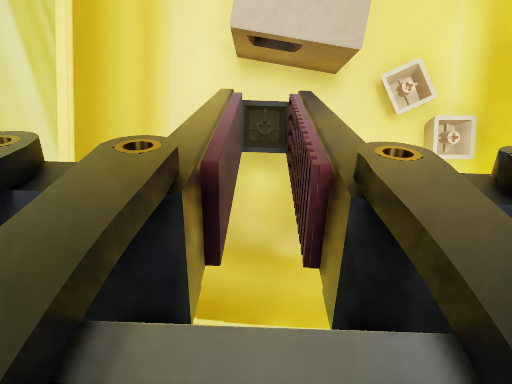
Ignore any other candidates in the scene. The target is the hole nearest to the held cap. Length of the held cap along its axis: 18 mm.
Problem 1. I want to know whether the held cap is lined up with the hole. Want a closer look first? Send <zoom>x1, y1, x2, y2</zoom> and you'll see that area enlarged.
<zoom>190, 10, 370, 190</zoom>
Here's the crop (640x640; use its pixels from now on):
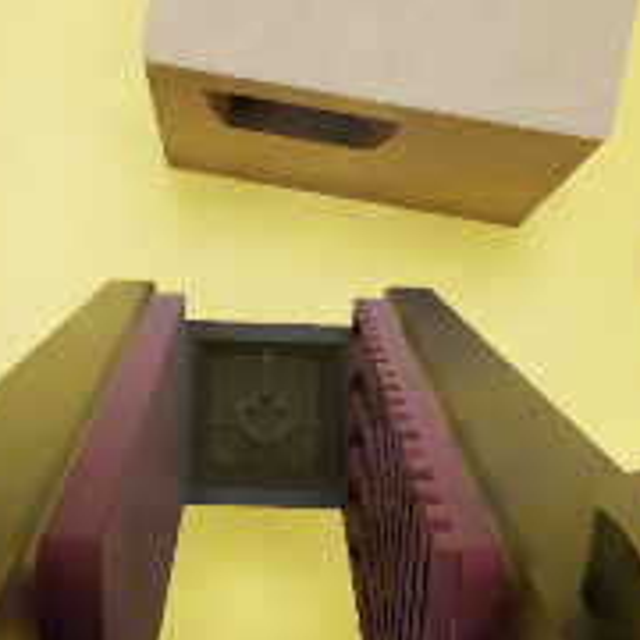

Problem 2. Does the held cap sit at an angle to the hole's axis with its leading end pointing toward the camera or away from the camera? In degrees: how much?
5 degrees away

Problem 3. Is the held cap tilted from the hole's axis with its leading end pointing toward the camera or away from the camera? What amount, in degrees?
5 degrees away

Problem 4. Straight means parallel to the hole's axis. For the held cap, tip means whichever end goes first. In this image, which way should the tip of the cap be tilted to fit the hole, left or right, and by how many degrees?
Right, 8 degrees

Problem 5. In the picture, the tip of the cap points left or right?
left

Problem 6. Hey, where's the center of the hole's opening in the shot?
[300, 123]

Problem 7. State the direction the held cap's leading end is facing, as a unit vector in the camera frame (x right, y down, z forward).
[0.03, -1.00, -0.03]

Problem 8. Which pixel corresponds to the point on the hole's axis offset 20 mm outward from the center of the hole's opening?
[266, 324]

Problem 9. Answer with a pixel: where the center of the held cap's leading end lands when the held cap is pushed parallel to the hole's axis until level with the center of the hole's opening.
[303, 121]

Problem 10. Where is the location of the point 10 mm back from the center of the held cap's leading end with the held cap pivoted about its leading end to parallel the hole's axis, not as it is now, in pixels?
[251, 429]
